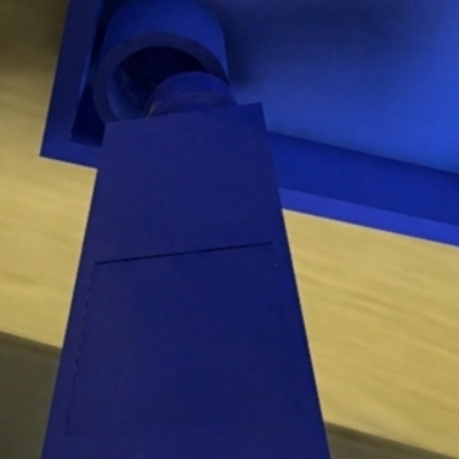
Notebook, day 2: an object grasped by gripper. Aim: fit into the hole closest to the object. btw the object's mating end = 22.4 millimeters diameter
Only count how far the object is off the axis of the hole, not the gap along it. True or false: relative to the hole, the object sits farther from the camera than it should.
True

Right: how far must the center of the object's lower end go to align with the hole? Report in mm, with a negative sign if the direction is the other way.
-7.5

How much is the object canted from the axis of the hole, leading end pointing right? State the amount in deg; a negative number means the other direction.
0

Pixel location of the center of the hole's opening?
[160, 94]

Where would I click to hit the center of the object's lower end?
[193, 108]

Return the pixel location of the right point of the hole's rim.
[214, 95]

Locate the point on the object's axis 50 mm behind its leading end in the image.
[196, 269]

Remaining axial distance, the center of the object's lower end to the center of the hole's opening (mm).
1.5 mm

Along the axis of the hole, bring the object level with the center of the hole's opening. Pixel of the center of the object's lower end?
[193, 104]

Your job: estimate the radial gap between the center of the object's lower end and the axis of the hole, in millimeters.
7.9 mm
